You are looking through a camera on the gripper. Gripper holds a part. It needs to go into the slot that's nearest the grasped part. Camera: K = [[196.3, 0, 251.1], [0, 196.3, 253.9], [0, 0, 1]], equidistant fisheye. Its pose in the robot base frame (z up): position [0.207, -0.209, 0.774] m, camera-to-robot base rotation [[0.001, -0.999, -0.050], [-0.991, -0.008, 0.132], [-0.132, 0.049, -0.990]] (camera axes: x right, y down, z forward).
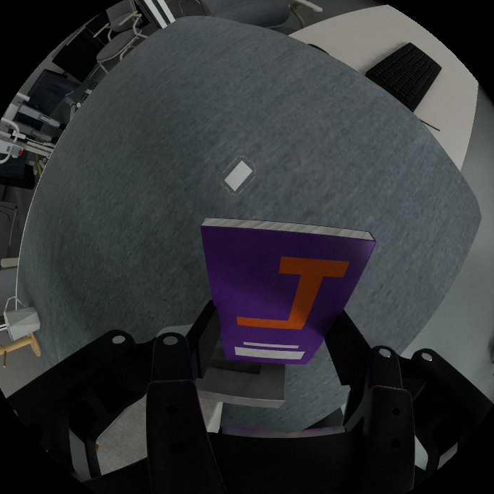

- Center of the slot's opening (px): (220, 364)
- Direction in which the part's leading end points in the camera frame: [-0.02, 0.79, 0.62]
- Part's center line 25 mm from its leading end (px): (270, 345)
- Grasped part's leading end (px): (267, 358)
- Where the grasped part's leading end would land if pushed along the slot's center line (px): (265, 362)
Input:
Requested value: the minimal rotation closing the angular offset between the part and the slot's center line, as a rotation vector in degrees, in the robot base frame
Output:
[2, 4, -2]
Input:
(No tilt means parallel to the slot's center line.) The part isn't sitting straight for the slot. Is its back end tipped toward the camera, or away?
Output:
Toward
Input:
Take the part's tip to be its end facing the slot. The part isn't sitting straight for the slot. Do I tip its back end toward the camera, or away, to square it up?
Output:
Away
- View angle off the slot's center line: 24°
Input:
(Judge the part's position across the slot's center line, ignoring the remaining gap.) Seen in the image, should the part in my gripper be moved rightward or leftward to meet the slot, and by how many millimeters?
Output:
Leftward, 35.0 mm
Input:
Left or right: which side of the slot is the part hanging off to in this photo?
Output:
right
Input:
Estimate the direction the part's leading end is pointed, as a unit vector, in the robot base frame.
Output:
[-0.82, 0.09, -0.57]
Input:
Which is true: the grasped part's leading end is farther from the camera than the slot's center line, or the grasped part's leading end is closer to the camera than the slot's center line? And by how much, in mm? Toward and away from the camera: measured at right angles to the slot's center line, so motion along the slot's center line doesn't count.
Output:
5.3 mm farther
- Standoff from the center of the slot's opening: 7.7 mm
